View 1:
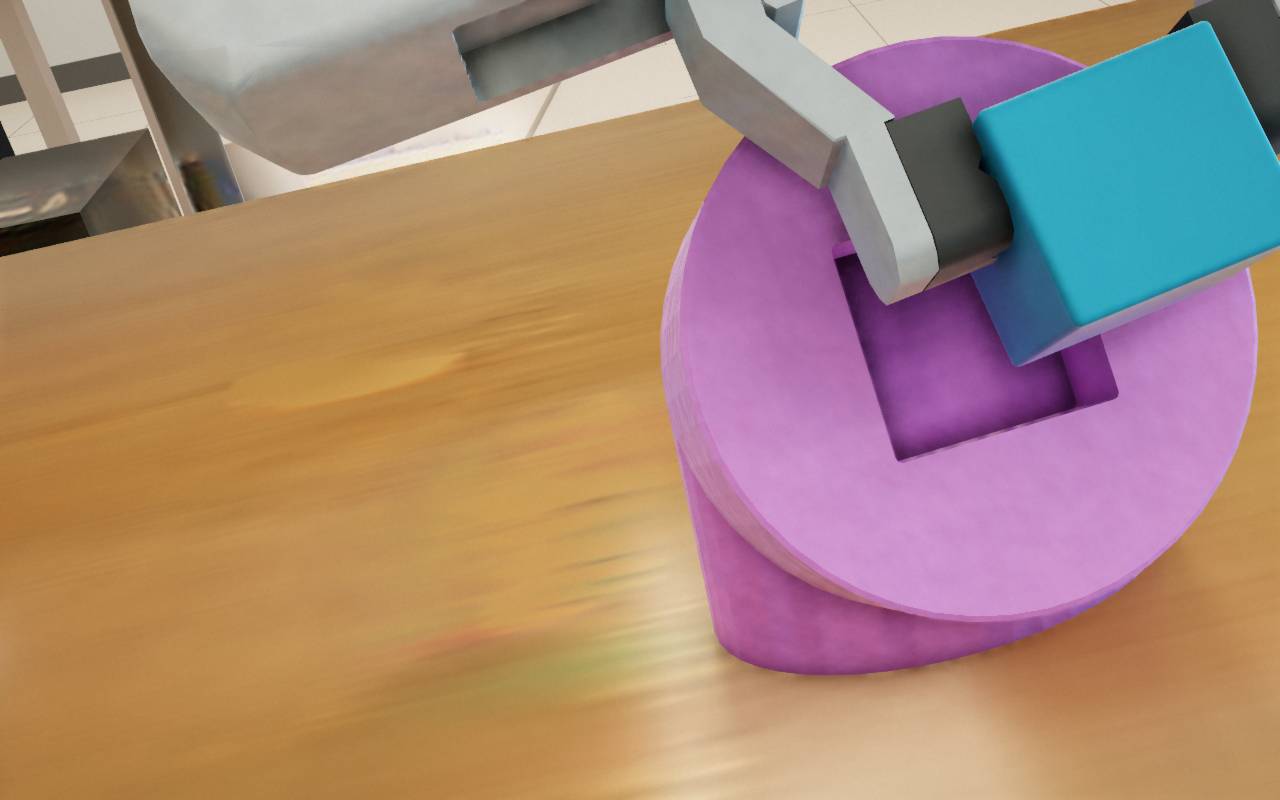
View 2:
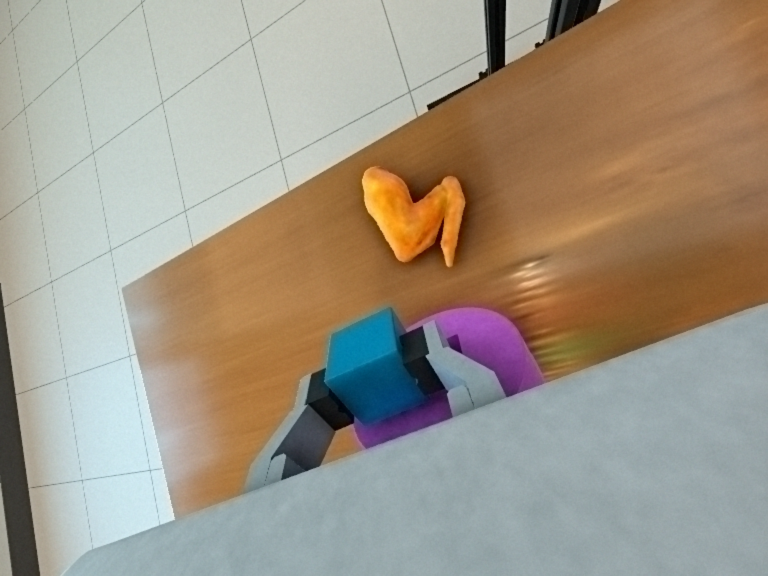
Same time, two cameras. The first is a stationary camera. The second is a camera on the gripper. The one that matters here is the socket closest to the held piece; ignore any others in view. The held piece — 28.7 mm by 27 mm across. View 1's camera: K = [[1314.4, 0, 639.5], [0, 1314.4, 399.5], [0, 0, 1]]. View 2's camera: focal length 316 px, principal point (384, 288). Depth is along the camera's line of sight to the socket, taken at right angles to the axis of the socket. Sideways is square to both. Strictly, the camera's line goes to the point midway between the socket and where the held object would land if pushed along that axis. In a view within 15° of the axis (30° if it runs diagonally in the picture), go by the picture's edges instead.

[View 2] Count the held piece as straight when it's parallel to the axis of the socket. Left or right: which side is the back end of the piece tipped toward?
Right
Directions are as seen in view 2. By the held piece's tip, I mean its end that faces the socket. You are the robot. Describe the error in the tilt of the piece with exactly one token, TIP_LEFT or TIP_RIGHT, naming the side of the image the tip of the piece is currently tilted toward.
TIP_LEFT
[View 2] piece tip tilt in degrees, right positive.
-3
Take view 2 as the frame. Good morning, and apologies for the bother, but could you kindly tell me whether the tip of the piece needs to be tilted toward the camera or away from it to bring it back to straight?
Toward
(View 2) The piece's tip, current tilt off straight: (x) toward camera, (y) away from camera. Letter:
y
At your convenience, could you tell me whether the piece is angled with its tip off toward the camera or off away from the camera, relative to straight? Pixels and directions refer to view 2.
Away
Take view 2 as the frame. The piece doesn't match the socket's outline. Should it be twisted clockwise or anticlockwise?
clockwise
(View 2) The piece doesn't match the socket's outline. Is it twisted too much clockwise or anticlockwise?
anticlockwise
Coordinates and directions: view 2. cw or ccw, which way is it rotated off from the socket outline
ccw
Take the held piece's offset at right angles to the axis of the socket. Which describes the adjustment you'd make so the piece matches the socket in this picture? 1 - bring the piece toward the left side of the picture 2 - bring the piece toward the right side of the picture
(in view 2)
2
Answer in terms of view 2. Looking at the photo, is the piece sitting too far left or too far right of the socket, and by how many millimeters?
Too far left, 16 mm
